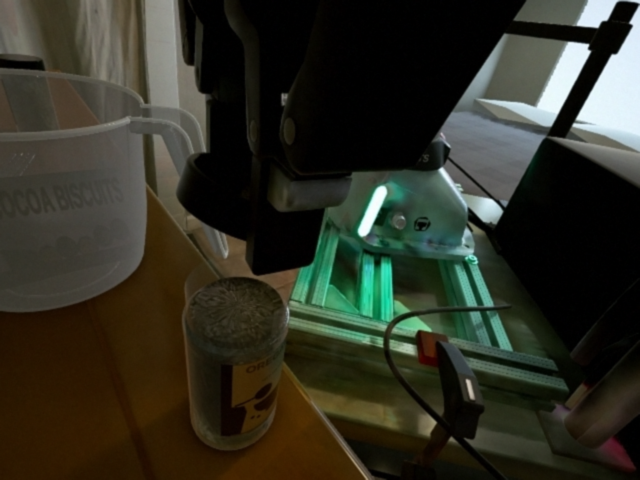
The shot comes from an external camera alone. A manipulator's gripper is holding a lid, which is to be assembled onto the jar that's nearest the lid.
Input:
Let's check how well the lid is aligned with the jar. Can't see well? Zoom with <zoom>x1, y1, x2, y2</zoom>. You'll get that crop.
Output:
<zoom>50, 120, 330, 400</zoom>
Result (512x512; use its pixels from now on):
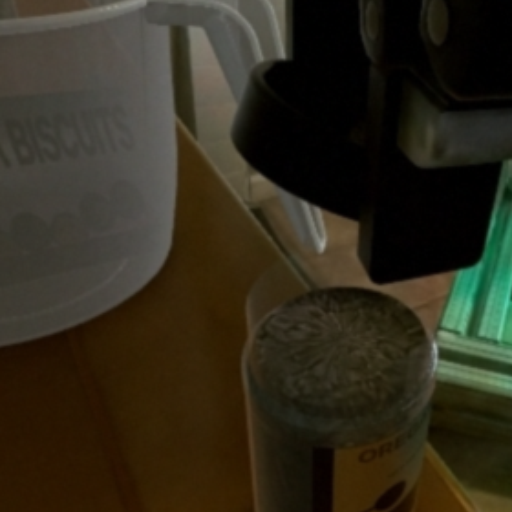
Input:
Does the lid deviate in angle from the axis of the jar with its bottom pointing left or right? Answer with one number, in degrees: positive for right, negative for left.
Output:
-18.3
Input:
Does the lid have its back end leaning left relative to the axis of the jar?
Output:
No
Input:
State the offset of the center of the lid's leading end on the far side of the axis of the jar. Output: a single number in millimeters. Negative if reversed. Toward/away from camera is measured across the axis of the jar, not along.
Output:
+5
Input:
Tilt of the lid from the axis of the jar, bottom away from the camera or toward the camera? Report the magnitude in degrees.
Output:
Toward, 7.4 degrees
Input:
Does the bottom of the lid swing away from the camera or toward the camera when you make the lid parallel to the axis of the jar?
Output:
Away
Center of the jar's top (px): (344, 340)
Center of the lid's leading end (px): (349, 168)
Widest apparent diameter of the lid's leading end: 240 px
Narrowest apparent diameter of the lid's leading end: 84 px
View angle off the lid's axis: 69.1 degrees
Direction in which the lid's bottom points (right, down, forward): [-0.43, 0.84, 0.34]
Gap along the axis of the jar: 42 mm
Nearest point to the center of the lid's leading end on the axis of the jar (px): (350, 181)
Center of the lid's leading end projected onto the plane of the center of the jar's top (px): (344, 324)
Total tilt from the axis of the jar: 19.7 degrees
